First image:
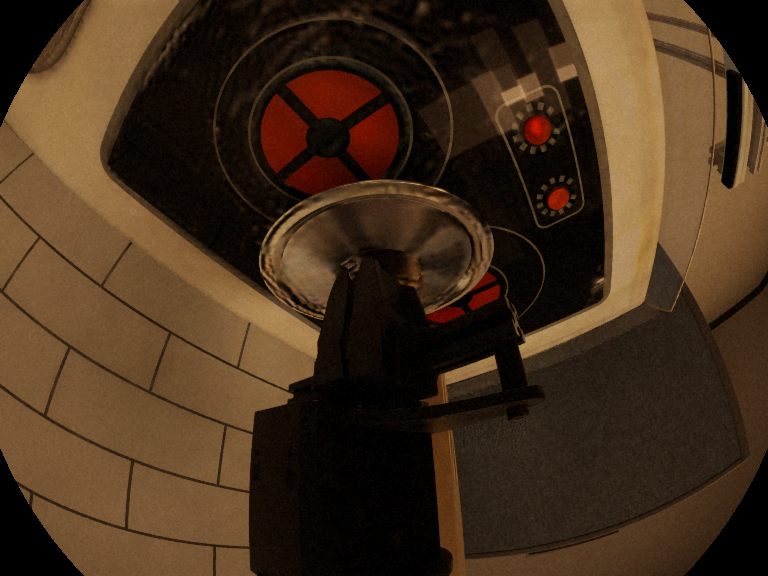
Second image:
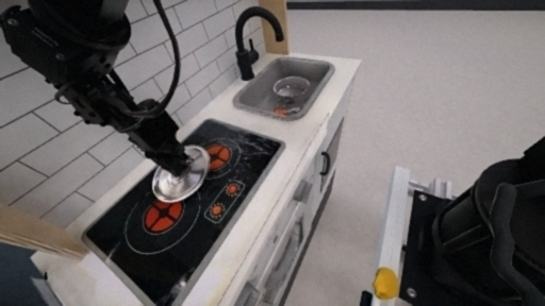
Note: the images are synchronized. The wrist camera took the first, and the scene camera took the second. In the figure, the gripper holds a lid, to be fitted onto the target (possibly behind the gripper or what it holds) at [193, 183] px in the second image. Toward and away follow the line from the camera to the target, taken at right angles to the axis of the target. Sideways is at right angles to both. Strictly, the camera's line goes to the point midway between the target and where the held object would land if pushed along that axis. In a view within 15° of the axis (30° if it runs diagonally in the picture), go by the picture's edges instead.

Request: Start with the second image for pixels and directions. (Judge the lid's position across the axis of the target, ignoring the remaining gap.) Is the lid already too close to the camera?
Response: No
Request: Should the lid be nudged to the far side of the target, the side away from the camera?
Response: No
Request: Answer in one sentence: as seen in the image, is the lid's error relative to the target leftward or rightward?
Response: Its error is leftward.
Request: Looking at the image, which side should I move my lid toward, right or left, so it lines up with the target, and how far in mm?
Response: Right, 1.2 mm
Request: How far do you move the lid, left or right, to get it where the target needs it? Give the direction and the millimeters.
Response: 1.2 mm right
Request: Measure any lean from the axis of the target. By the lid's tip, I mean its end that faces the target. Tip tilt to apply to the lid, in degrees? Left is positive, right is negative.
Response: +10.0°
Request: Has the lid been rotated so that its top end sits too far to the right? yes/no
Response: no
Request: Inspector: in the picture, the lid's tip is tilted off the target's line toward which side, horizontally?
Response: Right
